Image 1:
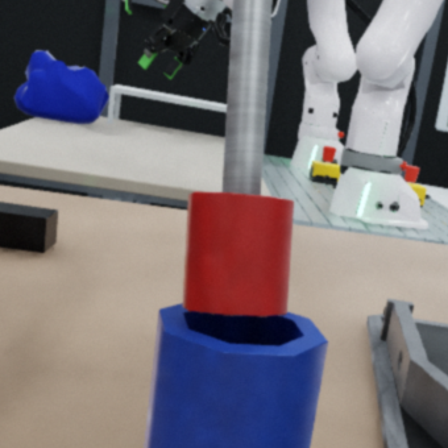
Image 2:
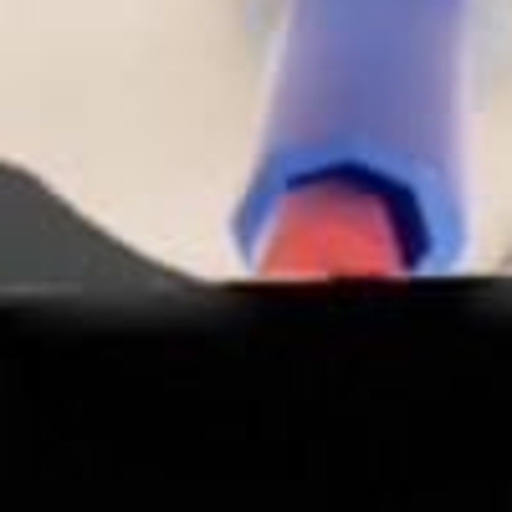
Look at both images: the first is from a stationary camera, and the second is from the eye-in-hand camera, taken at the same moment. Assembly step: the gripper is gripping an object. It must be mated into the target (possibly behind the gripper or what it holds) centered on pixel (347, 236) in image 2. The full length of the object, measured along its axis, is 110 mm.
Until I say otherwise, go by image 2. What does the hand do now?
Swing the object's rear end 3° left and 13° to the far side, pivoting on its leading end. Move the object 2.5 mm right. Then slide it straight in.
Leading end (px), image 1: (234, 311)
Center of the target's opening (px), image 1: (243, 324)
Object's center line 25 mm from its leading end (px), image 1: (242, 174)
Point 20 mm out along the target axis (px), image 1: (258, 220)
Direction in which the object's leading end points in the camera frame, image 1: [-0.07, 1.00, 0.06]
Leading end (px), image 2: (326, 246)
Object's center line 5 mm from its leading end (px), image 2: (326, 256)
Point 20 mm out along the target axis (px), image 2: (336, 312)
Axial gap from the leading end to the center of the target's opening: 2.8 mm
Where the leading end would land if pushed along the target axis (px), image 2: (328, 236)
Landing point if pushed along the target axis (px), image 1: (232, 325)
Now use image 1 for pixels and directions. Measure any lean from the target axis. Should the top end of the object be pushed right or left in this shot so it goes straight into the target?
Right.
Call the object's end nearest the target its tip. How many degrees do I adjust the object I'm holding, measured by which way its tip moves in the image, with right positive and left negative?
-5°
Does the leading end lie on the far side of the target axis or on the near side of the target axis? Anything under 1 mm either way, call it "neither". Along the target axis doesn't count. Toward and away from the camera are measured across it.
Near side
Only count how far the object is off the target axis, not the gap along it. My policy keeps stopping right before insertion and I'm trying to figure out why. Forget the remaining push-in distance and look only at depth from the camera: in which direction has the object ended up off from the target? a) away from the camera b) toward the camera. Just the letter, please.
b
